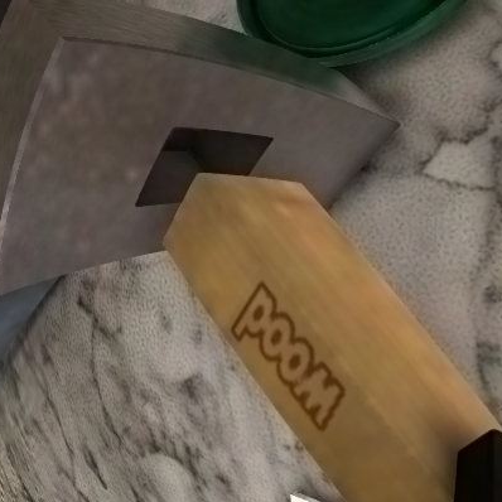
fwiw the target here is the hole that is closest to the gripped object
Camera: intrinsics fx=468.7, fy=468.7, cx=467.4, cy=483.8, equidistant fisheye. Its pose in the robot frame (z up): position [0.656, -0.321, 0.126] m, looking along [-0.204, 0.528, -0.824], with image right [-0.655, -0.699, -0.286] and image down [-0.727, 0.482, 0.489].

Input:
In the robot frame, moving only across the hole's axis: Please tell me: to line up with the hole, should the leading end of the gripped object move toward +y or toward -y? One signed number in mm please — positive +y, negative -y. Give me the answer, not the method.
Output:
0.0
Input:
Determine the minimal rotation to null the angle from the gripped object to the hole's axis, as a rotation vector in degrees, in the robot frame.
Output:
[0, -6, 0]
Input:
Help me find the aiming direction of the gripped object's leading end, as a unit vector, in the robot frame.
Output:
[0.99, -0.01, -0.11]
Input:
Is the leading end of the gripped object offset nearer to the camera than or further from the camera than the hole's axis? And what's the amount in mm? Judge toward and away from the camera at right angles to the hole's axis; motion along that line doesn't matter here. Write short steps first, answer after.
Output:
Leading end at (233, 208), hole at (207, 167)
Gap along the axis ≈ 13.8 mm
Pushed straight in, it lands at (196, 167)
Its miss has a component of 7.3 px nearer to the camera
Scale that way ≈ 2.94 px/mm
Offset = 7.3 / 2.94 = 2.5 mm
So: Nearer, 2.5 mm
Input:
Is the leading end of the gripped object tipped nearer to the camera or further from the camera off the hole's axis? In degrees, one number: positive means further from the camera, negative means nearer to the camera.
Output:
5
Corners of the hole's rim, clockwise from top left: (173, 126), (274, 137), (233, 199), (133, 207)
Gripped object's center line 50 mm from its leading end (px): (400, 422)
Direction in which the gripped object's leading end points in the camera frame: [-0.61, -0.78, -0.11]
